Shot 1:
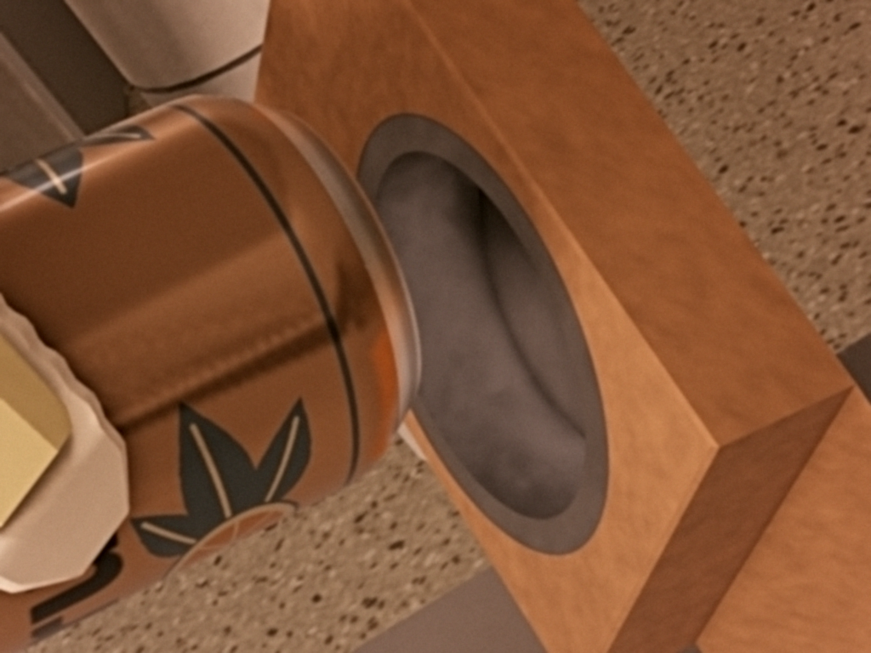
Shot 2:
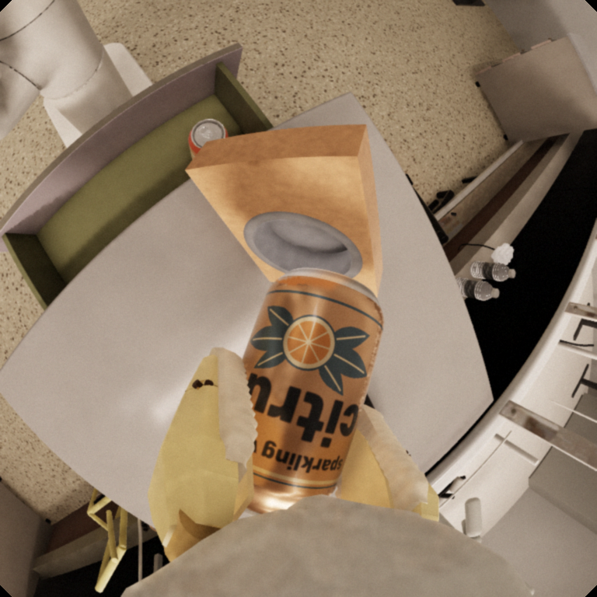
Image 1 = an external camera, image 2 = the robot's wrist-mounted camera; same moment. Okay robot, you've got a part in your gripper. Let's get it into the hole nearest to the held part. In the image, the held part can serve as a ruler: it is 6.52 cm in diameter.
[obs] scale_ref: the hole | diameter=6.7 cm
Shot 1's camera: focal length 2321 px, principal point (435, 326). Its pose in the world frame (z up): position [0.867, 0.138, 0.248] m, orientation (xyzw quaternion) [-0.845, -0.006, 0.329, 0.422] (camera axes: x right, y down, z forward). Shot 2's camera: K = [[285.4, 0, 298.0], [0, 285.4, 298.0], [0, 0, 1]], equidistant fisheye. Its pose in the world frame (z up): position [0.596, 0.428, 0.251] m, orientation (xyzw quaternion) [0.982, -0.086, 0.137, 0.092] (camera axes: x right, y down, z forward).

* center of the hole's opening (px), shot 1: (473, 337)
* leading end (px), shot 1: (330, 262)
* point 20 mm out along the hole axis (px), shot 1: (372, 379)
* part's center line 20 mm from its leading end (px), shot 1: (220, 312)
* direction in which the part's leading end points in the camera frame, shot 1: [0.83, -0.40, 0.39]
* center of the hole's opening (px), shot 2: (301, 252)
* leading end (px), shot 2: (330, 290)
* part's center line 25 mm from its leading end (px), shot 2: (317, 333)
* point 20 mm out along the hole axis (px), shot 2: (291, 279)
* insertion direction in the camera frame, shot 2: [0.29, -0.89, 0.35]
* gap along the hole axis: 27.7 mm
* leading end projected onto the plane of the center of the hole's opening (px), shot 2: (342, 249)
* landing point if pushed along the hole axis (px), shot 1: (479, 203)
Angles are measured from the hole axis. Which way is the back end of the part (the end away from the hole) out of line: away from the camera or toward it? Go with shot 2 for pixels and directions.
Away from the camera
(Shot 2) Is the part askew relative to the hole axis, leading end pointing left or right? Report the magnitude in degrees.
0 degrees
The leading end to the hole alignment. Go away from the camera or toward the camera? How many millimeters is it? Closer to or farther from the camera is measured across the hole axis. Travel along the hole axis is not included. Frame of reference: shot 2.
18.6 mm away
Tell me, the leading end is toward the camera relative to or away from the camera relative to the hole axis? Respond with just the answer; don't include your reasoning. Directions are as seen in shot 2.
toward
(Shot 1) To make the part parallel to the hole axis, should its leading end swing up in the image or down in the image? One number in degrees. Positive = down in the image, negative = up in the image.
+3
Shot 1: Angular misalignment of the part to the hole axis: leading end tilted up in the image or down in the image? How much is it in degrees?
3 degrees up
